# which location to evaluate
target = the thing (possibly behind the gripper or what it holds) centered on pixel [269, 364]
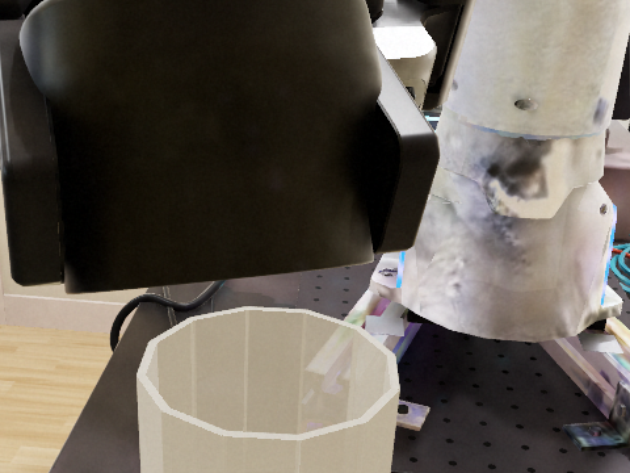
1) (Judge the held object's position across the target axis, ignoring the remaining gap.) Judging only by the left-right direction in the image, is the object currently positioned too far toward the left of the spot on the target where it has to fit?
Yes
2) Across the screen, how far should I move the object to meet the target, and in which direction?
8 mm to the right
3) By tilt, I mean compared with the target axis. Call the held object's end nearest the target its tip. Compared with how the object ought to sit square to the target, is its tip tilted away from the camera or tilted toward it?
Toward it
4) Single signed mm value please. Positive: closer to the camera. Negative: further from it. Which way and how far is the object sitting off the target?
-3
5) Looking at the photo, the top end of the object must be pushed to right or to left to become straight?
right
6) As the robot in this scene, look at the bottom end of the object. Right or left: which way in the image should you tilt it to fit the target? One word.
left
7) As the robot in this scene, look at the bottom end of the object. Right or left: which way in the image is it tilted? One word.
right
